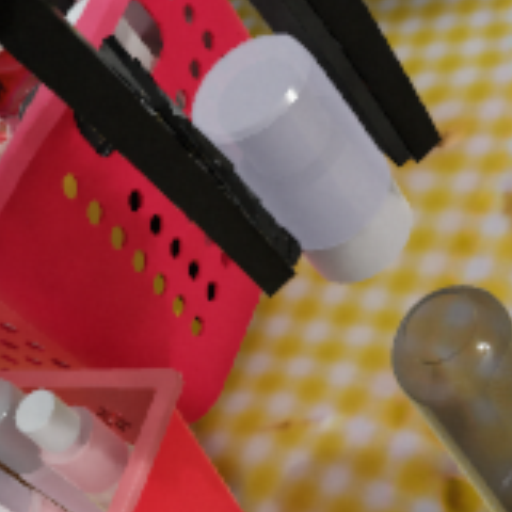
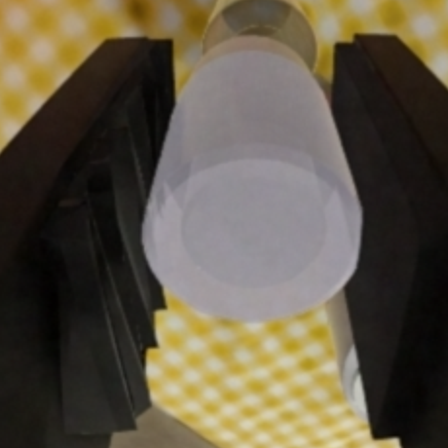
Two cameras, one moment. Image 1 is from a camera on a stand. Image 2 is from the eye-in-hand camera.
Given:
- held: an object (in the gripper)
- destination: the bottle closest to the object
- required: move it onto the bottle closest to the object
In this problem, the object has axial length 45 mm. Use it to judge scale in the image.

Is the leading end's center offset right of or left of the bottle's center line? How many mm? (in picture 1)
Left, 2.7 mm
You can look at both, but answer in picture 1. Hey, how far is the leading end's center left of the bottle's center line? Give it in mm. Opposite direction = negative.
2.7
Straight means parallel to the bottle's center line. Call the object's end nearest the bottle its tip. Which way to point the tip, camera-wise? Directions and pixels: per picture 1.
Toward the camera.
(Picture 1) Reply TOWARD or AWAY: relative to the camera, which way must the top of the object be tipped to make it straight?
AWAY
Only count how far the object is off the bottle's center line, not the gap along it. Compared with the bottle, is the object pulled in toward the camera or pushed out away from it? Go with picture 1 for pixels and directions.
Pushed out
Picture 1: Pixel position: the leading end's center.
(359, 233)
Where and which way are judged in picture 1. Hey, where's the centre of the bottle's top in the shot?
(438, 324)
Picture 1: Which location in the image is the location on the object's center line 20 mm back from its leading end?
(314, 171)
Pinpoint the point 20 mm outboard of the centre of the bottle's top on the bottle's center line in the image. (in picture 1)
(403, 273)
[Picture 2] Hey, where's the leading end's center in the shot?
(251, 97)
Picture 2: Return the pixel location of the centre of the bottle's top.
(260, 62)
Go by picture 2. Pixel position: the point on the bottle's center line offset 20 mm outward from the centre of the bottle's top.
(262, 86)
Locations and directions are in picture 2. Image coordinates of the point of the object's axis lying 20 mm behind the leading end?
(252, 146)
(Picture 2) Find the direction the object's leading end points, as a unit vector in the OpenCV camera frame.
[-0.02, -0.47, 0.88]
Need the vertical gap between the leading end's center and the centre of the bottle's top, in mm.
34.3 mm
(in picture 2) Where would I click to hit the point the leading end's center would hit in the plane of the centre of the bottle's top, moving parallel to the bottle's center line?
(250, 52)
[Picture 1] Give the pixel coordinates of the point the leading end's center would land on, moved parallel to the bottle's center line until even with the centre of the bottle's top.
(424, 325)
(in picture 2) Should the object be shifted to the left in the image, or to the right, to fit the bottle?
It should be shifted to the right.
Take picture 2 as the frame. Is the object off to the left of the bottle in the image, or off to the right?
It's off to the left.
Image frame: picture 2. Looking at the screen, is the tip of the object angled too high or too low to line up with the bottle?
Too high
